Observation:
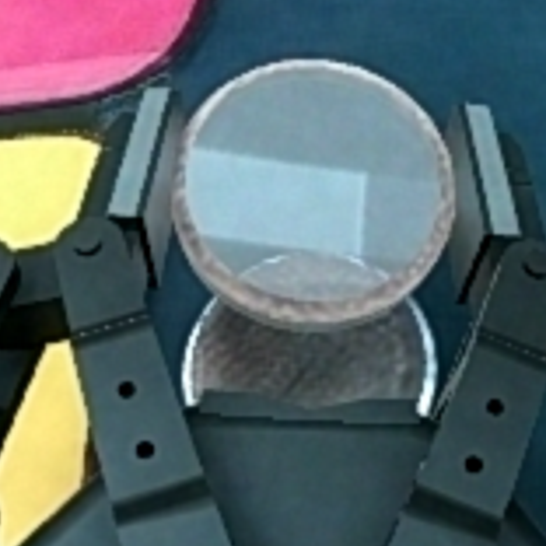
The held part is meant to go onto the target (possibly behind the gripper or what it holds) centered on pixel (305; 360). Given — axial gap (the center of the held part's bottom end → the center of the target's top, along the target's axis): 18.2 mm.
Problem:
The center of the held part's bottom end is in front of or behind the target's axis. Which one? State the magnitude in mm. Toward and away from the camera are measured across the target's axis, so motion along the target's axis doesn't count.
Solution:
29.1 mm behind
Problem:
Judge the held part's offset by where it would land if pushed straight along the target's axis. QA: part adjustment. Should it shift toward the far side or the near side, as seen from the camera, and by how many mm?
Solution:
Near side, 29.1 mm
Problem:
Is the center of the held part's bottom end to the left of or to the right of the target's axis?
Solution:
right
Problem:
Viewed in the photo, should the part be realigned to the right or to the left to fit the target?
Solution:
Left
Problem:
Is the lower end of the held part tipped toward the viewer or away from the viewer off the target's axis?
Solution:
away
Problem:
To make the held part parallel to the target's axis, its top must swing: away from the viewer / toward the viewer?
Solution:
away
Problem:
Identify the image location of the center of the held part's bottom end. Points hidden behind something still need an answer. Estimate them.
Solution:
(311, 196)
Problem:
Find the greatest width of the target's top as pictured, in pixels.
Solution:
240
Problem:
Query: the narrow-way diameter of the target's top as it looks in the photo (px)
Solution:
223
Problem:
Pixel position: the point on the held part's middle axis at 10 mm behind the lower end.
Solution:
(314, 176)
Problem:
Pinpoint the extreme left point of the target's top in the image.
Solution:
(188, 388)
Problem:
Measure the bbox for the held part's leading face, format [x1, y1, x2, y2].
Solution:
[173, 81, 446, 331]
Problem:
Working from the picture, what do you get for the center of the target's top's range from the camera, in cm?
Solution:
14.8 cm
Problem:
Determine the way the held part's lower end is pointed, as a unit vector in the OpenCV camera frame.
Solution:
[0.02, 0.41, 0.91]
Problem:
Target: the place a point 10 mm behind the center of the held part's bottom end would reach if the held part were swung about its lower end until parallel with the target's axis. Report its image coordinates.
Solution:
(305, 170)
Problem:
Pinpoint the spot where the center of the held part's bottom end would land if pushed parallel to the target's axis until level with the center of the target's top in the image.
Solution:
(320, 236)
